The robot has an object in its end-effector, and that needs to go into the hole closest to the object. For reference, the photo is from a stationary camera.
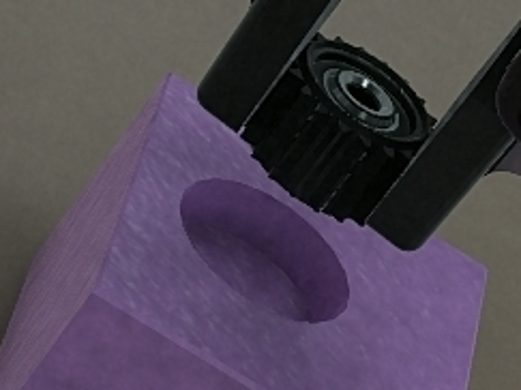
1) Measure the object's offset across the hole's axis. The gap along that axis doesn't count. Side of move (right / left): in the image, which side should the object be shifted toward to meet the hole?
Right

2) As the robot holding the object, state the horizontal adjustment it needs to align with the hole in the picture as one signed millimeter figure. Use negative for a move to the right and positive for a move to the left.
-1.6 mm
